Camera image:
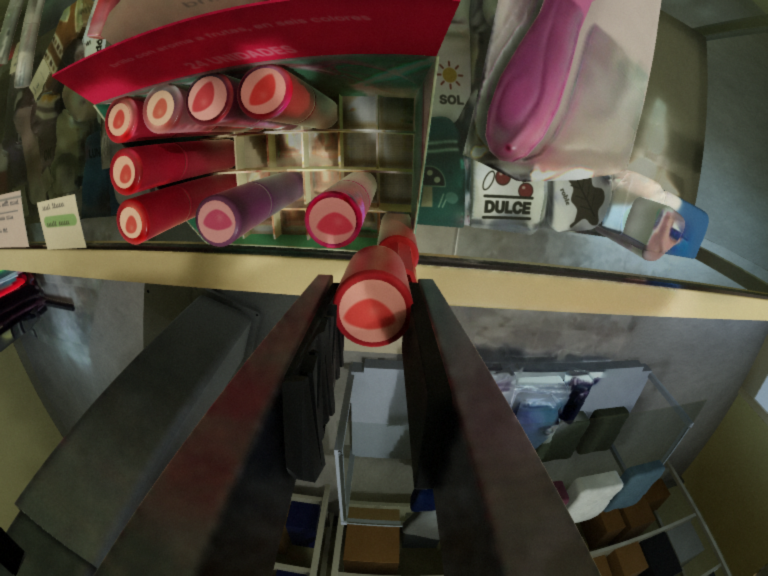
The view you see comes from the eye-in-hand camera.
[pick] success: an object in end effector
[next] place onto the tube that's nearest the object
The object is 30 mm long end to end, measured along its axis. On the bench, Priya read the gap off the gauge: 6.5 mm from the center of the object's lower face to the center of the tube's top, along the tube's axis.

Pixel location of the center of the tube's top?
(397, 285)
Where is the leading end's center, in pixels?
(376, 273)
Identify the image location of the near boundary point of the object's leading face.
(377, 244)
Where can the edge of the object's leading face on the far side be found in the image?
(375, 301)
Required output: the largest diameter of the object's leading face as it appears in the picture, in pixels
59 px
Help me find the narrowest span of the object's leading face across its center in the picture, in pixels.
56 px
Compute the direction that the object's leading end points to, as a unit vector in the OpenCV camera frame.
[0.00, -0.30, 0.96]
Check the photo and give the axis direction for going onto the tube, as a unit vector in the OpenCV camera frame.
[0.03, -0.41, 0.91]
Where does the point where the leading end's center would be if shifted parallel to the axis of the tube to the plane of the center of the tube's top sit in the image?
(377, 266)
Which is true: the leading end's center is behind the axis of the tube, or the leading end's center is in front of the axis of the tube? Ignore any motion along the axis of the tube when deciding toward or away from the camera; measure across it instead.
In front
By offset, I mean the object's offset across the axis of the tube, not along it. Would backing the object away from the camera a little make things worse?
No
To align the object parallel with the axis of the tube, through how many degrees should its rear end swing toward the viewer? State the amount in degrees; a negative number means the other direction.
-7
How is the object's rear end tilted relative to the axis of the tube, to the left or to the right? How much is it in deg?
Right, 1°
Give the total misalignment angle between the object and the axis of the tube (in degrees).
7°
